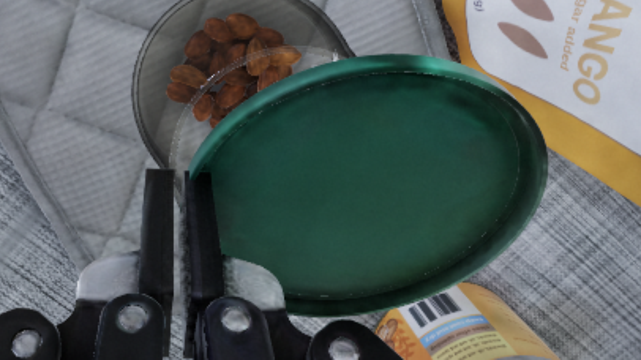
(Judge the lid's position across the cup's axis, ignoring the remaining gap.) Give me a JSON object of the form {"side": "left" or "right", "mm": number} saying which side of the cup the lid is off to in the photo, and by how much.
{"side": "right", "mm": 11.6}

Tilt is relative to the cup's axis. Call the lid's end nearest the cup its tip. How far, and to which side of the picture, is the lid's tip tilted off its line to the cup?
2° to the right

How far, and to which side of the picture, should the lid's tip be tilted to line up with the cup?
2° to the left

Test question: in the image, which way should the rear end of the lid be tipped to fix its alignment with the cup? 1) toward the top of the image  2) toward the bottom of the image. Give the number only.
1

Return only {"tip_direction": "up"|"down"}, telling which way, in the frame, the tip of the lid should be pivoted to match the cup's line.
{"tip_direction": "down"}

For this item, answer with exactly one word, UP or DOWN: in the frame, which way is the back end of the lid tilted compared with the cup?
DOWN

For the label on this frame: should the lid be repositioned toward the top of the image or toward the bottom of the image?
Top

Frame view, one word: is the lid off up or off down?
down
